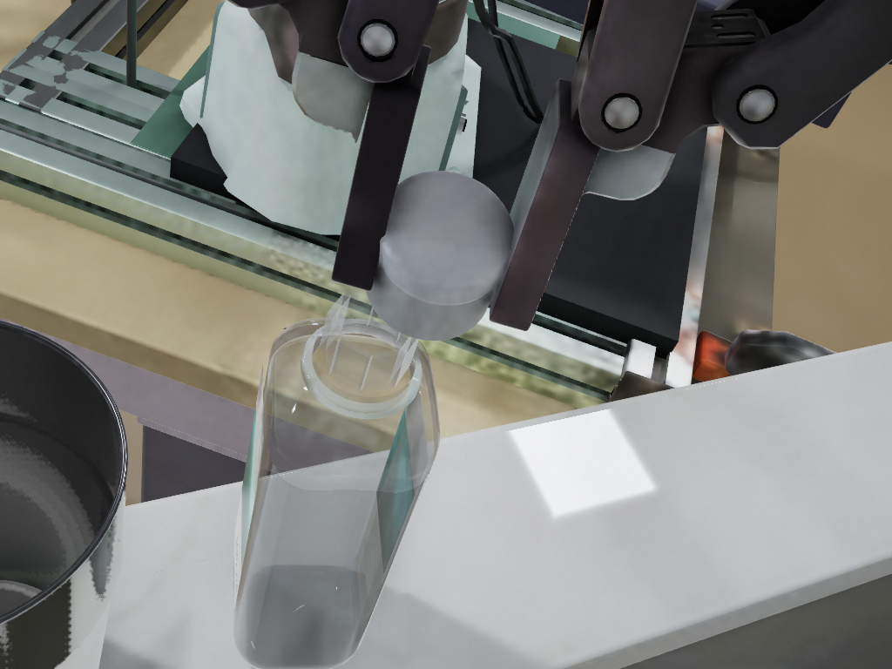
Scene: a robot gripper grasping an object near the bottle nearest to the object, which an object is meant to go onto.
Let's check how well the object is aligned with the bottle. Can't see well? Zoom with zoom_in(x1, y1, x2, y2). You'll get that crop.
zoom_in(250, 80, 580, 410)
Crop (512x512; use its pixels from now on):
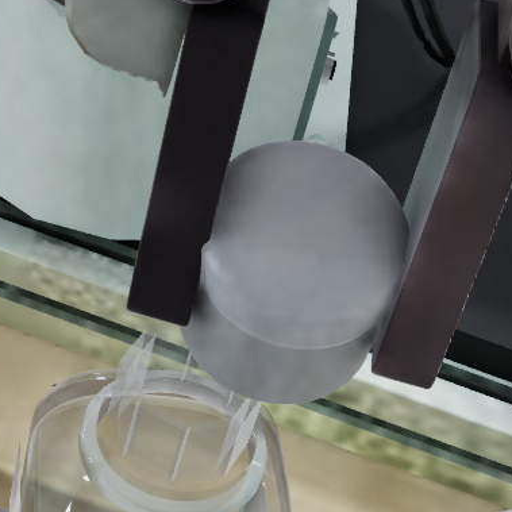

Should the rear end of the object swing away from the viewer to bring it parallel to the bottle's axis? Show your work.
If it were straight, the object would be seen about 46° from end-on
It's seen about 31° from end-on
Its rear end leans 46 - 31 = 15° toward the viewer, so its leading end points away from the viewer
Answer: yes
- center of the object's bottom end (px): [275, 316]
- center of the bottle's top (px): [193, 374]
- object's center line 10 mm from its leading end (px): [291, 272]
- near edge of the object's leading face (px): [251, 400]
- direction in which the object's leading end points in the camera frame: [-0.19, 0.45, 0.87]
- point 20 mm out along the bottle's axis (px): [225, 258]
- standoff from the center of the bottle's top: 14.1 mm
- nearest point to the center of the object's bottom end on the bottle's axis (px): [215, 295]
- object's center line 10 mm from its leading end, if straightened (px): [295, 255]
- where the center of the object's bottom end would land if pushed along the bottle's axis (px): [250, 395]
